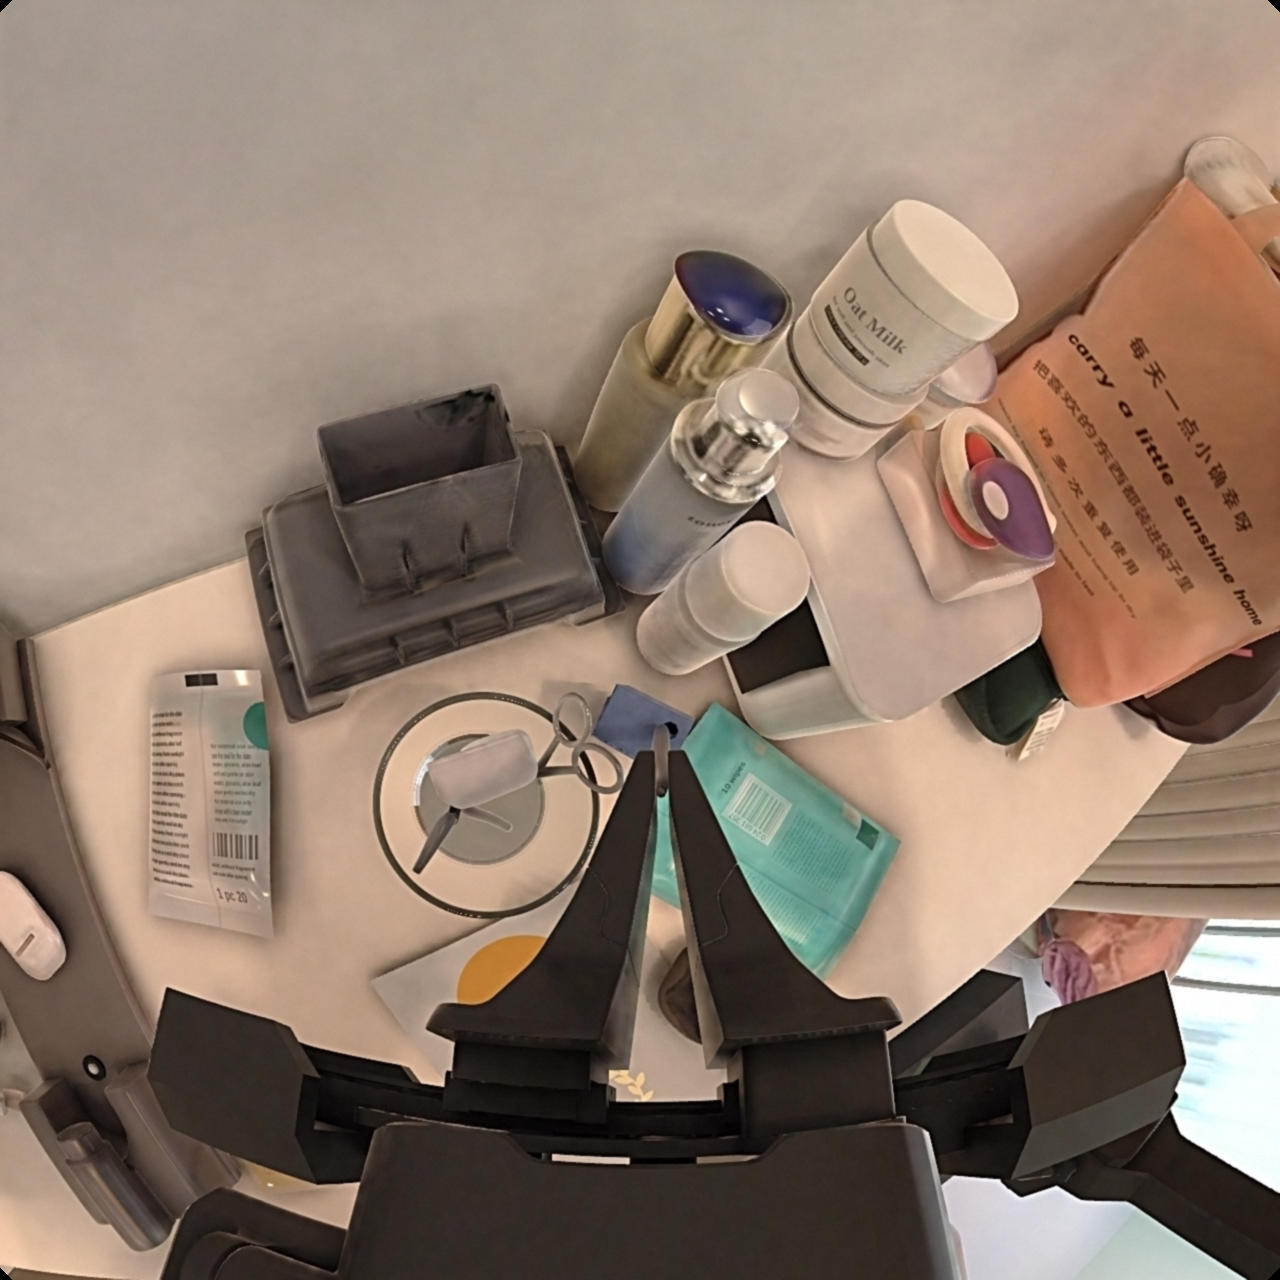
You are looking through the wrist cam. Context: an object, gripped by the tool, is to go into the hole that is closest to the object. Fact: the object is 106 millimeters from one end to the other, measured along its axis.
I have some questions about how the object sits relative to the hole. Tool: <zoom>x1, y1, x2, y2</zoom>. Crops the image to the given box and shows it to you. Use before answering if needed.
<zoom>590, 690, 690, 790</zoom>
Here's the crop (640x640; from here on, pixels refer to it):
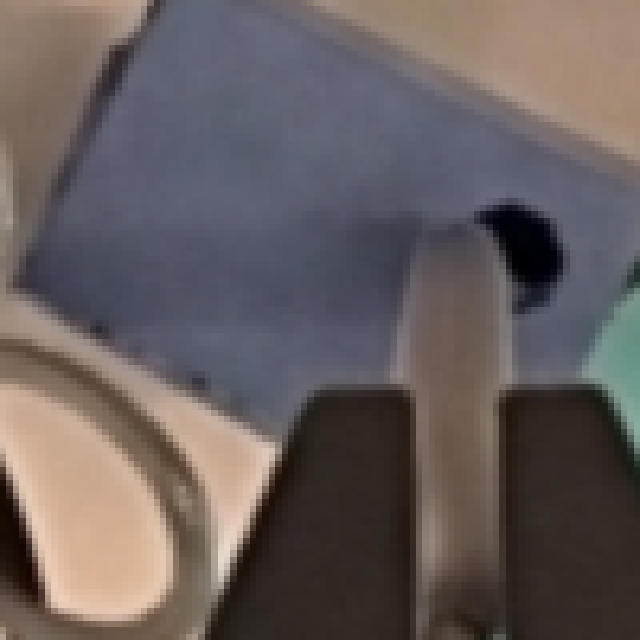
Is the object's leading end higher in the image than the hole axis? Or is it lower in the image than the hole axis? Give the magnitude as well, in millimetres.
0 mm
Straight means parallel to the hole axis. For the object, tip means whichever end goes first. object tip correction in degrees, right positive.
4
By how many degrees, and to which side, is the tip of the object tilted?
4° to the left
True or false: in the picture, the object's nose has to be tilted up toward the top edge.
False
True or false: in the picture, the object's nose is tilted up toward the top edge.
True
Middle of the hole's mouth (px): (509, 259)
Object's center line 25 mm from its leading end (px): (460, 320)
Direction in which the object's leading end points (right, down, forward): [0.03, 0.01, 1.00]
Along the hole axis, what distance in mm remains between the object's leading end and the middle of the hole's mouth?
Hard to tell from nearly end-on: roughly 0 to 24 mm. A look from the side would settle it.
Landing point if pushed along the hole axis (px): (461, 257)
